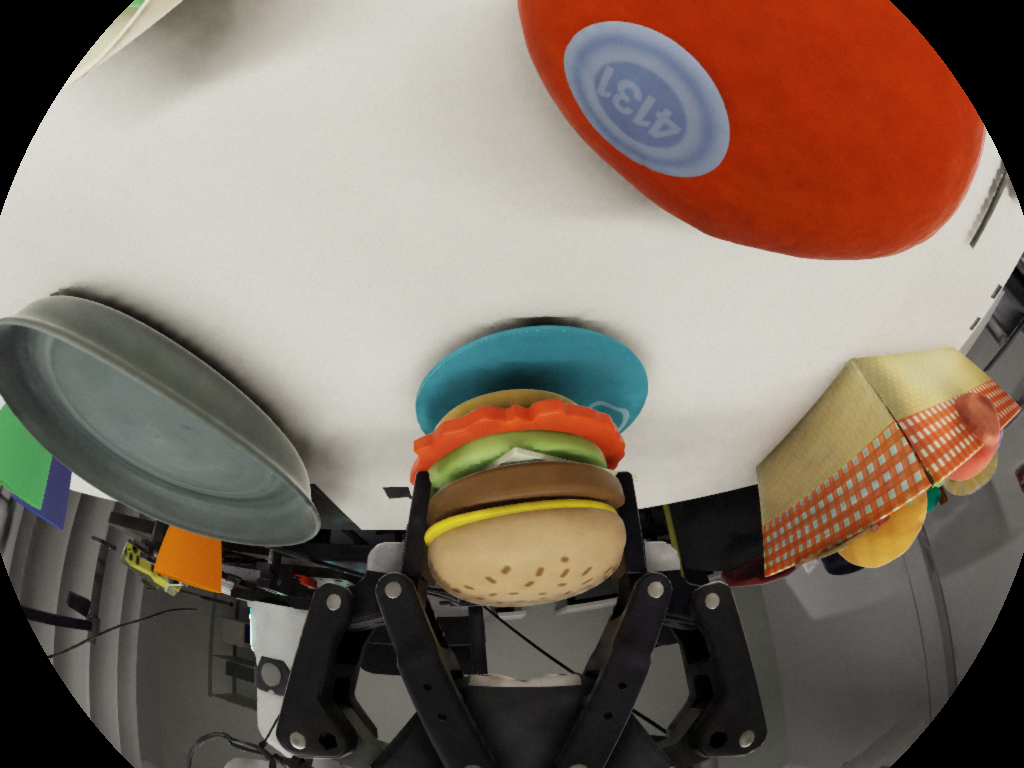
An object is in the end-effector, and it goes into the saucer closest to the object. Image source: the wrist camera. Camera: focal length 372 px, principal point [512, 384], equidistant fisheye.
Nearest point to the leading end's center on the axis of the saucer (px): [539, 435]
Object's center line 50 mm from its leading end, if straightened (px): [524, 559]
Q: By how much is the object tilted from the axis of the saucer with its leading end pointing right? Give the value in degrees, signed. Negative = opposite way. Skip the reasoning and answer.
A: -1.3
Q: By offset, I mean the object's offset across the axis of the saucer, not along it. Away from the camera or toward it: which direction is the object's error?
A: Toward the camera.
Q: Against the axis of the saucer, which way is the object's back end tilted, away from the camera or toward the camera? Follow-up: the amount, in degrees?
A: Toward, 1.8°
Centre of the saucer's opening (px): [536, 414]
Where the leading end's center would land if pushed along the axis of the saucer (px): [508, 412]
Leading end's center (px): [511, 433]
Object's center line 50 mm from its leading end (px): [527, 557]
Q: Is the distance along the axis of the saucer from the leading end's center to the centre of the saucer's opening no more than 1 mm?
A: No
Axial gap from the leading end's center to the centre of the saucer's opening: 10.2 mm
